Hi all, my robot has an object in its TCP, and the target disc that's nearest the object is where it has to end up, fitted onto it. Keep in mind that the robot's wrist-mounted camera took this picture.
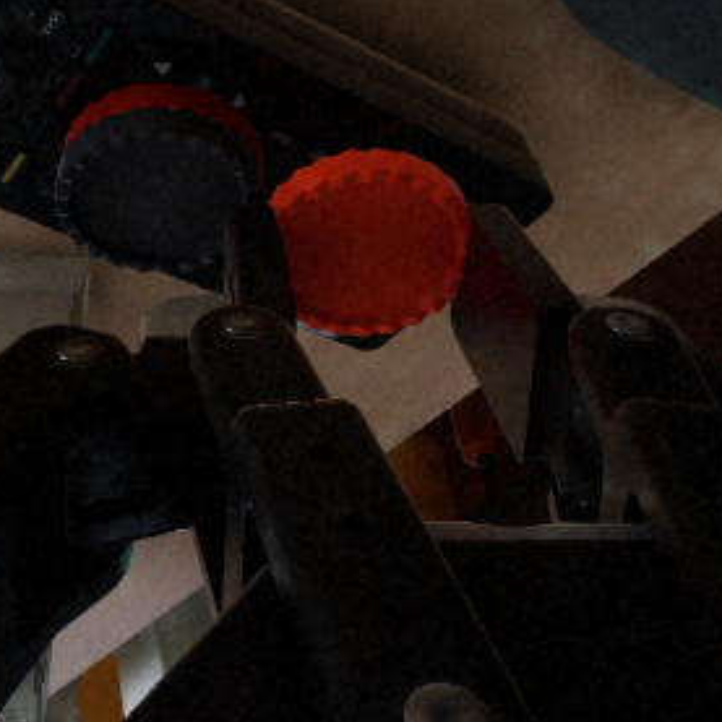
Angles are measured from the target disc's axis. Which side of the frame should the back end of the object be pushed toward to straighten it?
Left

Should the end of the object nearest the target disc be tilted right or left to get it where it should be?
right

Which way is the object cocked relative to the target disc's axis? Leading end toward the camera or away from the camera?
away

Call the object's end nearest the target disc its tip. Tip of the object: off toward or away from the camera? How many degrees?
Away, 8°

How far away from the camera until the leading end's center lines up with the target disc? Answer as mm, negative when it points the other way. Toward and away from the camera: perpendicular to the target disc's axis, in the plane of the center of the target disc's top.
-4.0

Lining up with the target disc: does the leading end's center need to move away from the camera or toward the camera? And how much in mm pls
toward, 4.0 mm
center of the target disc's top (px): (157, 208)
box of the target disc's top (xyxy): [54, 133, 262, 274]
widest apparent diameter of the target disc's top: 208 px
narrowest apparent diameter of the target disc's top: 141 px
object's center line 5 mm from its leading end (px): (366, 253)
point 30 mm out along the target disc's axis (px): (151, 370)
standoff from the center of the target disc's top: 3.6 mm
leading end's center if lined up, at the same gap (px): (156, 225)
